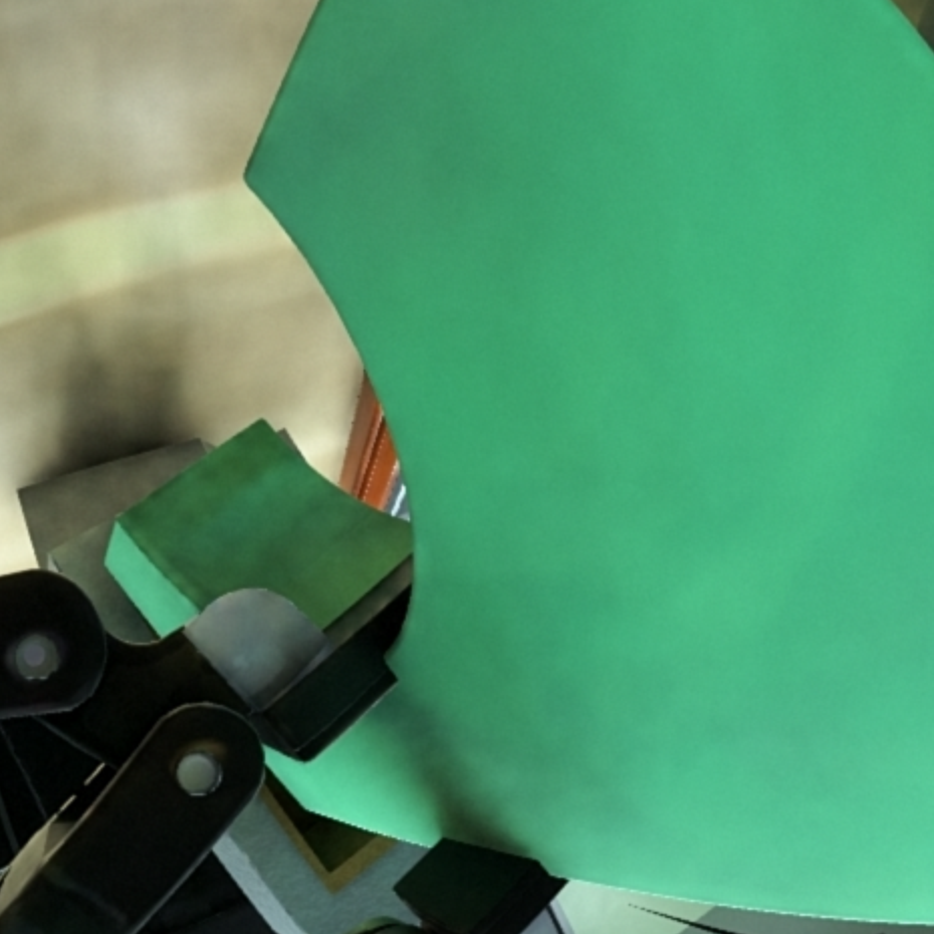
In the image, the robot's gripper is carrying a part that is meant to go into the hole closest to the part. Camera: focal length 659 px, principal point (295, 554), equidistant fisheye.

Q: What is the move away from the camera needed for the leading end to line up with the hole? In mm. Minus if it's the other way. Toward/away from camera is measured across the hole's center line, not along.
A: 9

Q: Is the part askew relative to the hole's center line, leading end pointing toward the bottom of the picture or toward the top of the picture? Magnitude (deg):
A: 0°

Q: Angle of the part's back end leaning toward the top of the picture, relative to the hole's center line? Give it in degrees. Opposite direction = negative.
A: 0

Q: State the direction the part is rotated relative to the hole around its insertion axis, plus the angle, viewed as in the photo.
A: counterclockwise, 6°

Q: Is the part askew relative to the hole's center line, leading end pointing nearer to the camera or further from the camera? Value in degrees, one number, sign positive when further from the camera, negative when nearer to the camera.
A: 1

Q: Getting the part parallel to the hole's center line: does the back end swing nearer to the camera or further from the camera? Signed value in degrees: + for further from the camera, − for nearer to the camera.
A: 1

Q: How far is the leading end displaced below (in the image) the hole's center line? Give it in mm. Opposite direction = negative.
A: -17

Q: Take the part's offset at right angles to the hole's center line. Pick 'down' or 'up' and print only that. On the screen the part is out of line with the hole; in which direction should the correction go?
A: down

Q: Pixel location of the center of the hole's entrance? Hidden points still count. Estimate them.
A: (305, 705)

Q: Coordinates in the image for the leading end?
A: (260, 643)

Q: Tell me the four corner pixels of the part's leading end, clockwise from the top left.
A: (101, 562), (219, 478), (405, 711), (305, 810)

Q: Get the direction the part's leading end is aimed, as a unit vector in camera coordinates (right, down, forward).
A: [-0.34, 0.24, 0.91]

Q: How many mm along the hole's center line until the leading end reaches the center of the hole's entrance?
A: 4 mm

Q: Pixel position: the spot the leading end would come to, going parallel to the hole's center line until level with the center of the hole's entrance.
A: (255, 645)

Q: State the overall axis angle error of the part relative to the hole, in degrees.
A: 1°
